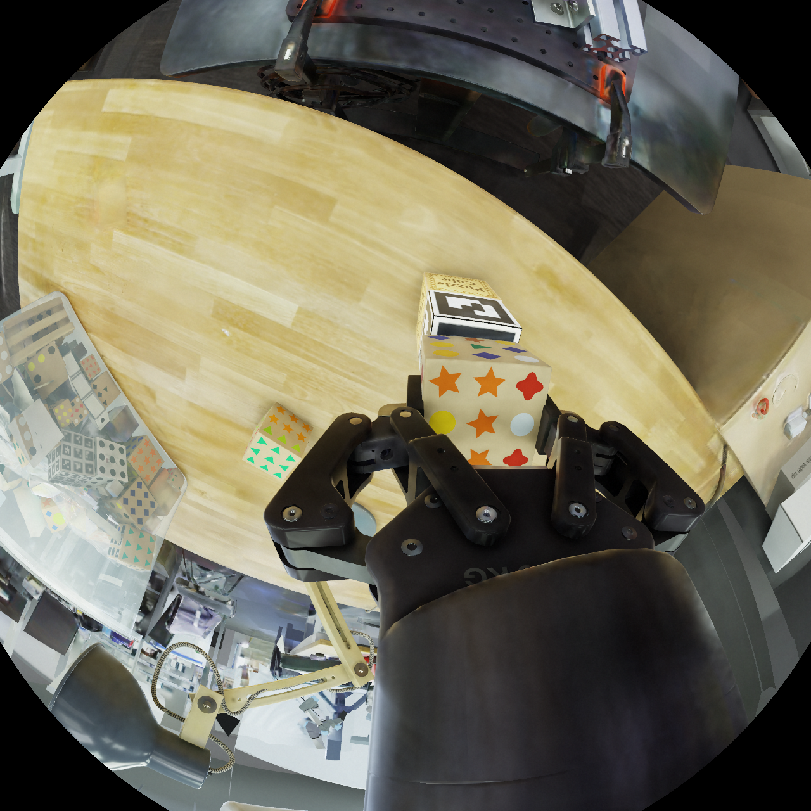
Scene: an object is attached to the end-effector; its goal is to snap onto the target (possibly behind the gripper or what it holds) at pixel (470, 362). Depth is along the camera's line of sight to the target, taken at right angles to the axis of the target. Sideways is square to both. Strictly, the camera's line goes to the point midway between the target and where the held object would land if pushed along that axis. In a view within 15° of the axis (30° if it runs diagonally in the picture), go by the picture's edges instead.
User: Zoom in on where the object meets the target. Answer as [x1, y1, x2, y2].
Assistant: [310, 230, 580, 500]
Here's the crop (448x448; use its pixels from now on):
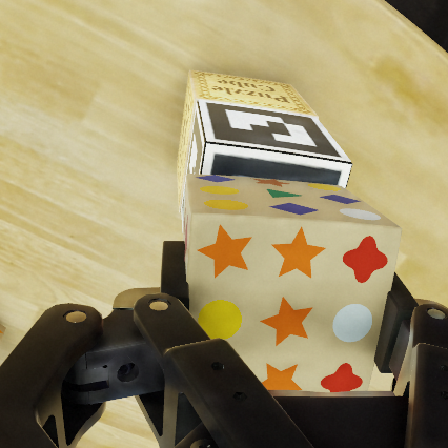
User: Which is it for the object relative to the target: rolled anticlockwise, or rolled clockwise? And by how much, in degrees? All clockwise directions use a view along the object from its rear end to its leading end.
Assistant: anticlockwise, 4 degrees
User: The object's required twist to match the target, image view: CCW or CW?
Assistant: CW
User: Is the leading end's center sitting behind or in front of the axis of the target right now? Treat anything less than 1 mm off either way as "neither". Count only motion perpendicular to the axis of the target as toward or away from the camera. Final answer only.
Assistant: behind
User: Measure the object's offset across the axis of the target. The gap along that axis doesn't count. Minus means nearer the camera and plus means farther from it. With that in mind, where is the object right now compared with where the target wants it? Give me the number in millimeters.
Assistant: +6.8 mm
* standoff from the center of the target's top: 11.2 mm
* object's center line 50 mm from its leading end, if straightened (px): (282, 346)
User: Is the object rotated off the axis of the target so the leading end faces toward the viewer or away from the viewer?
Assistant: away
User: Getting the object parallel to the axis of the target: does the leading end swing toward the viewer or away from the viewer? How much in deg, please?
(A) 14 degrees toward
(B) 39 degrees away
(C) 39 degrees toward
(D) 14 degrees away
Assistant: A
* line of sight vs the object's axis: 20 degrees
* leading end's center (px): (258, 254)
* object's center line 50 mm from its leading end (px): (283, 310)
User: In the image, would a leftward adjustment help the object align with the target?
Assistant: No
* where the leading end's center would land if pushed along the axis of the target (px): (254, 239)
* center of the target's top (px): (266, 219)
